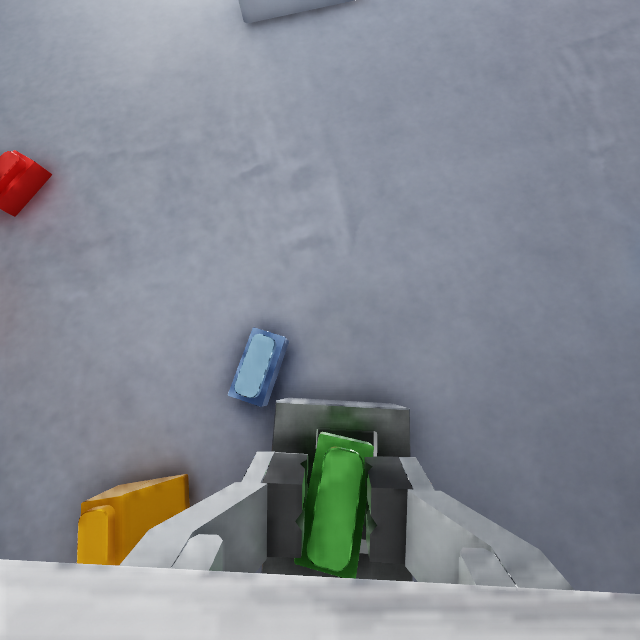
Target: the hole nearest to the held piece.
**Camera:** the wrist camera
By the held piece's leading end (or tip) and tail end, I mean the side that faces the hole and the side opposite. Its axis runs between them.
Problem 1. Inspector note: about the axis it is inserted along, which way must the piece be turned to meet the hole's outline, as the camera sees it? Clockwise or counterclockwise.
counterclockwise
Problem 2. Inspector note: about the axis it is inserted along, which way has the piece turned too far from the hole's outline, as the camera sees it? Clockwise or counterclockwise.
clockwise
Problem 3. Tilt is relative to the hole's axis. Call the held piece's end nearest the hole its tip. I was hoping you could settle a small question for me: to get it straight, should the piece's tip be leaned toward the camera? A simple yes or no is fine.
Yes
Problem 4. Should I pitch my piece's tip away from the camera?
No.
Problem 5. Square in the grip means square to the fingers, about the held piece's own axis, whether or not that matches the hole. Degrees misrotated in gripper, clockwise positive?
+10°
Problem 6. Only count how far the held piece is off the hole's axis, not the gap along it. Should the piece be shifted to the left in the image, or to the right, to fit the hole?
It should be shifted to the right.
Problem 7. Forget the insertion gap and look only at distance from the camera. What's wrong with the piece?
Too close to the camera.
